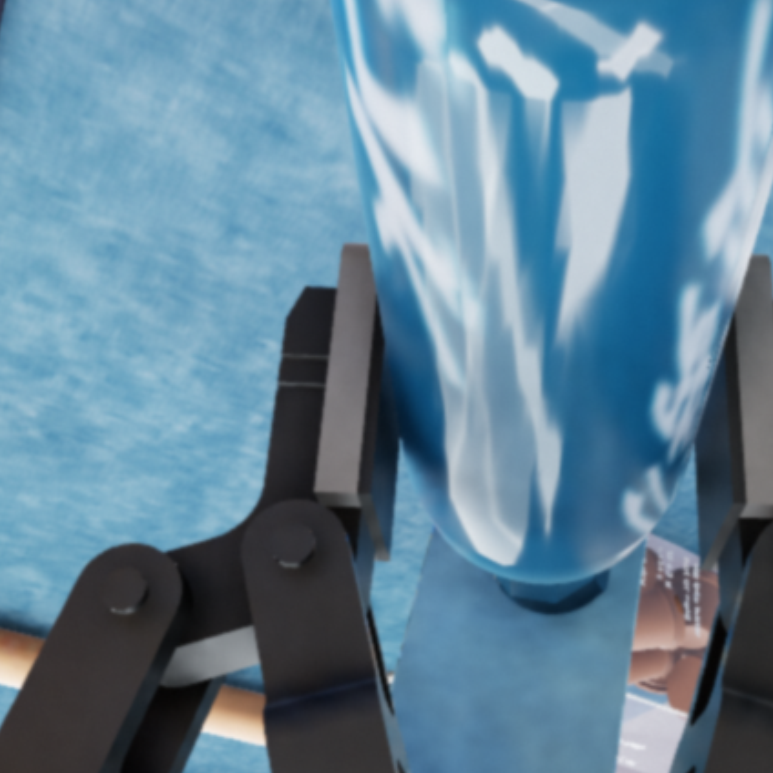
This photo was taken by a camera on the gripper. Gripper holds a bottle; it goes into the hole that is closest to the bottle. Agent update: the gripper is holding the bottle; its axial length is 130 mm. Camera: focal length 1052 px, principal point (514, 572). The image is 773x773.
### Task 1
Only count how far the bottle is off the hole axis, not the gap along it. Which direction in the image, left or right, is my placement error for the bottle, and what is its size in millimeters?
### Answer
Left, 2 mm
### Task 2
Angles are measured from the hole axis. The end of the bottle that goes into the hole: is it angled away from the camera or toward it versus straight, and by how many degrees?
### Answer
Away from the camera, 7°
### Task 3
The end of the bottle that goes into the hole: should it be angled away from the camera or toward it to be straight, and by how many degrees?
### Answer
Toward the camera, 7°
